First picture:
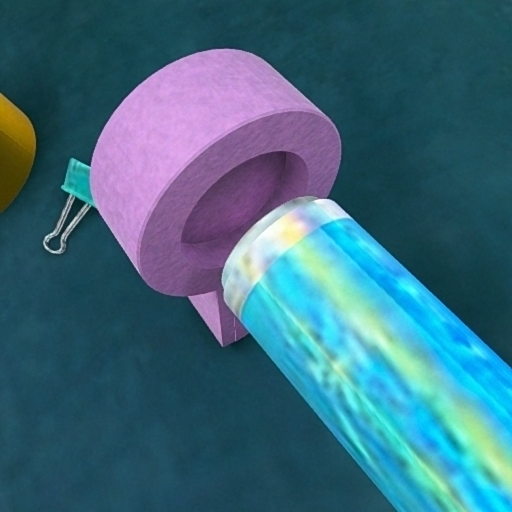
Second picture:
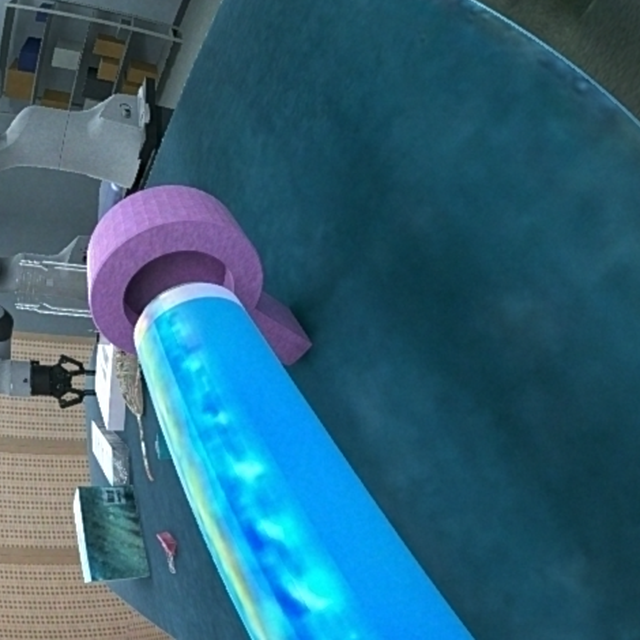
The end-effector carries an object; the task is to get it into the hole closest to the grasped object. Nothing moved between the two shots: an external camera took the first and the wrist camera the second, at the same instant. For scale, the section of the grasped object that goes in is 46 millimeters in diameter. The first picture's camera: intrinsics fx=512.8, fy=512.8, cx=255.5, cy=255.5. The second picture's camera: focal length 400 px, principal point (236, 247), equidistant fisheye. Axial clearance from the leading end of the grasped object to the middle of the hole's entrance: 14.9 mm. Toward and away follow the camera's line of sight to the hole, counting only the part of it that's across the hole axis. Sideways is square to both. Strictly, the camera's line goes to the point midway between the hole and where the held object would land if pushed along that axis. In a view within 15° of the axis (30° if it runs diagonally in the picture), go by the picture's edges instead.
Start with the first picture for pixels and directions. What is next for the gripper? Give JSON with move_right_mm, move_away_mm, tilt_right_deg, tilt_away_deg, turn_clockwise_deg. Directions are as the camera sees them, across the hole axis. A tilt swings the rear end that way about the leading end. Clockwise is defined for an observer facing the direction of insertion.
{"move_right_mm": 0.4, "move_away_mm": 0.5, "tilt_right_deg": -2, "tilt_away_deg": -3, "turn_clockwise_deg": 0}
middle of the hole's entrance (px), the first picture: (247, 214)
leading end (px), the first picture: (272, 245)
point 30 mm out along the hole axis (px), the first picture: (303, 278)
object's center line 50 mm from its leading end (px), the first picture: (386, 366)
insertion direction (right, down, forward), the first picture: [-0.57, -0.69, 0.45]
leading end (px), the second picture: (186, 322)
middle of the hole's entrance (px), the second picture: (179, 299)
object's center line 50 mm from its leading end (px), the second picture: (232, 416)
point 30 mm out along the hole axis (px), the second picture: (197, 347)
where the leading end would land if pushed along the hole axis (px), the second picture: (178, 299)
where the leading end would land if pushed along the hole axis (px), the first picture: (246, 214)
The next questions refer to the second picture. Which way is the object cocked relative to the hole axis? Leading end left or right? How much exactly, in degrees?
left, 4 degrees
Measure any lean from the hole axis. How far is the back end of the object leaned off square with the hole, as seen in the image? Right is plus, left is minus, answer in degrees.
4°
